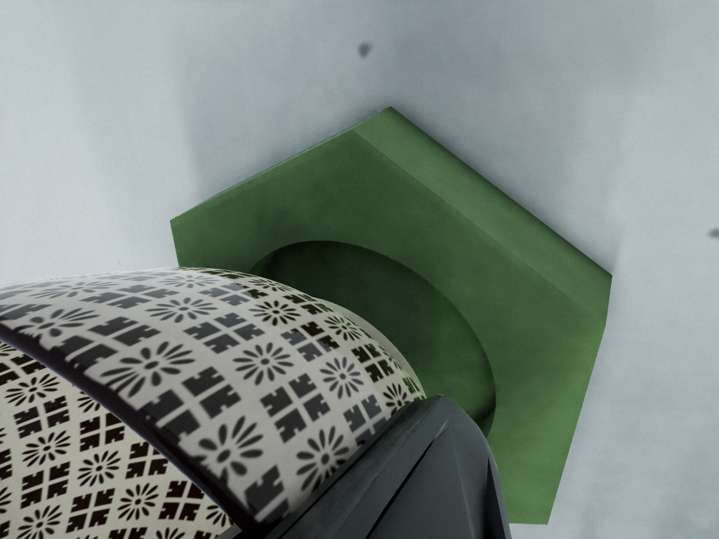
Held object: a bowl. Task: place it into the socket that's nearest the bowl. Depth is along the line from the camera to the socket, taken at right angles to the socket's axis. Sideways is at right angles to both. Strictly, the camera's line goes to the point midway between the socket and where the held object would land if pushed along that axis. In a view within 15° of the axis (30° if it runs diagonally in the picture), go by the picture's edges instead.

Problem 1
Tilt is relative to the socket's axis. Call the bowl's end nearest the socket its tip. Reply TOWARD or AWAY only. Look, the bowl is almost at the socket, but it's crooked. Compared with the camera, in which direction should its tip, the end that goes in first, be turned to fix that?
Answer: AWAY
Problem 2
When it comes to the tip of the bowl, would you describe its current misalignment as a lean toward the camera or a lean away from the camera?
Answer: Toward
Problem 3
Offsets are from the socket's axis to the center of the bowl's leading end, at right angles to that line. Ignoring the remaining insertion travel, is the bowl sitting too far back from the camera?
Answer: No.
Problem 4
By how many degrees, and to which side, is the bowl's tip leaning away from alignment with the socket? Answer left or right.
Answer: 4 degrees, right
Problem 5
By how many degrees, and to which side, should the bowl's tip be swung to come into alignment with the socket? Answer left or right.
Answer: 4 degrees, left
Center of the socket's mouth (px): [352, 369]
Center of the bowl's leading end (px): [333, 387]
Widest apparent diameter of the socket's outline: 290 px
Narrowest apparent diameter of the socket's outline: 199 px
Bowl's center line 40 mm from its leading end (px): [221, 515]
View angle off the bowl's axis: 53°
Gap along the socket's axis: 13 mm
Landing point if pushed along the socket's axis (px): [356, 356]
